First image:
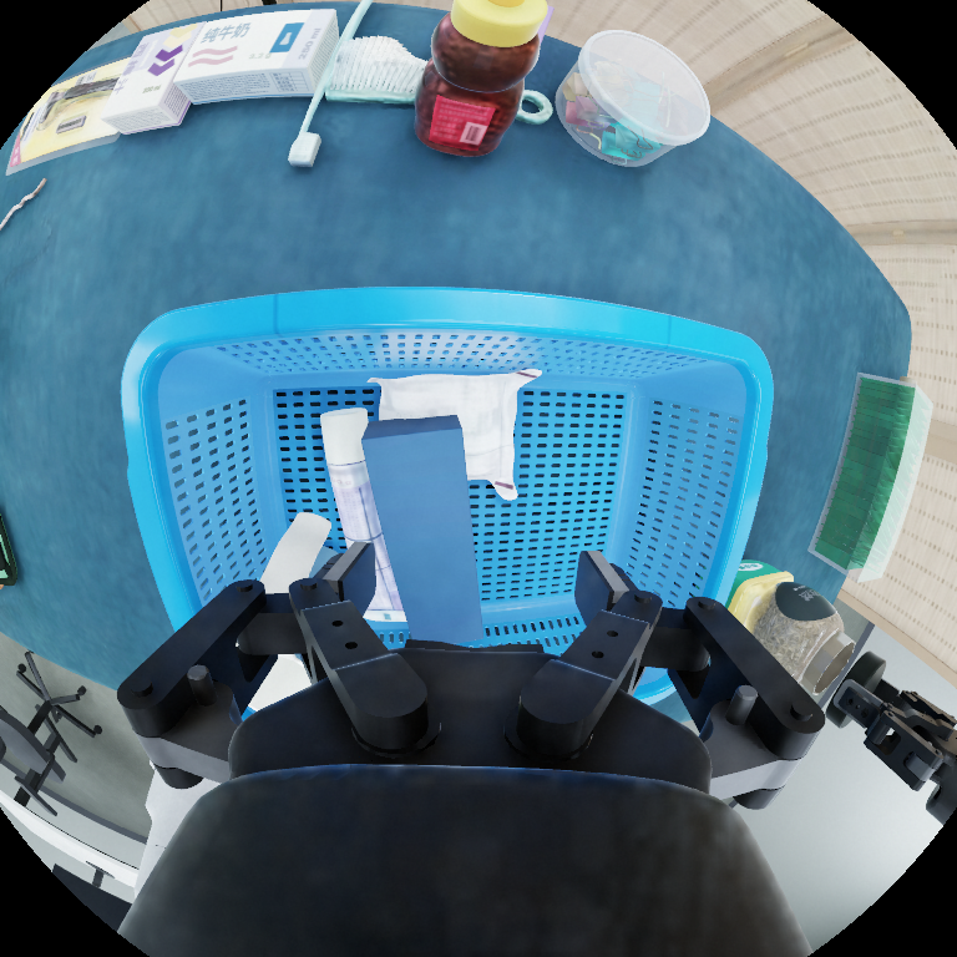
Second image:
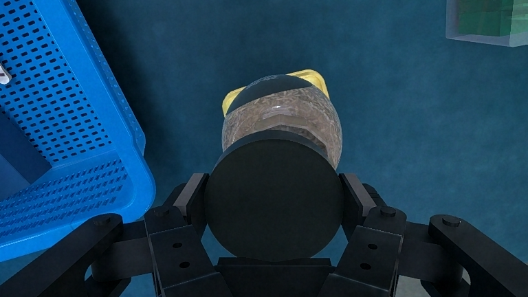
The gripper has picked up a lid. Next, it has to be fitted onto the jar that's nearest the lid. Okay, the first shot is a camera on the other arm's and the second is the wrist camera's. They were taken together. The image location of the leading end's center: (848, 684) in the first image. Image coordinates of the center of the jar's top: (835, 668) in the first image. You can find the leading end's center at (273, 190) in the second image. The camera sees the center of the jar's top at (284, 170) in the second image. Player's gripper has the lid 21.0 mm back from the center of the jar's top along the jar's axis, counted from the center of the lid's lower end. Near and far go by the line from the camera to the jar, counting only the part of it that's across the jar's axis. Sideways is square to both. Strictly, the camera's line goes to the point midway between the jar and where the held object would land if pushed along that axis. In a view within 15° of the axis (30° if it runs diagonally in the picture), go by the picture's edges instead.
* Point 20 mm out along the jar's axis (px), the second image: (285, 187)
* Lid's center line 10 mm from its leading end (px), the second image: (273, 198)
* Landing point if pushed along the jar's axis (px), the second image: (273, 171)
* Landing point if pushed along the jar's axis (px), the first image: (832, 669)
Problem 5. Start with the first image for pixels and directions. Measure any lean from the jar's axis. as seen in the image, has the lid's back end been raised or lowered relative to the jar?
it's been raised.
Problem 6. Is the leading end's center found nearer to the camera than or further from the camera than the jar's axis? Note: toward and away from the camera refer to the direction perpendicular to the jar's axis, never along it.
Nearer
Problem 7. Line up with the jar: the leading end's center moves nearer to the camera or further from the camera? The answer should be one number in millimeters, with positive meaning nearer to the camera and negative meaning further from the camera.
-5.6
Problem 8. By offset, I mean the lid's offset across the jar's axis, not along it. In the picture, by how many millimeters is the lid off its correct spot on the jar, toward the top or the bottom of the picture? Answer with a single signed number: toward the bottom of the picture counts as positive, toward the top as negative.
+2.3 mm
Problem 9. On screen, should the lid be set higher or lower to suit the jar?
higher
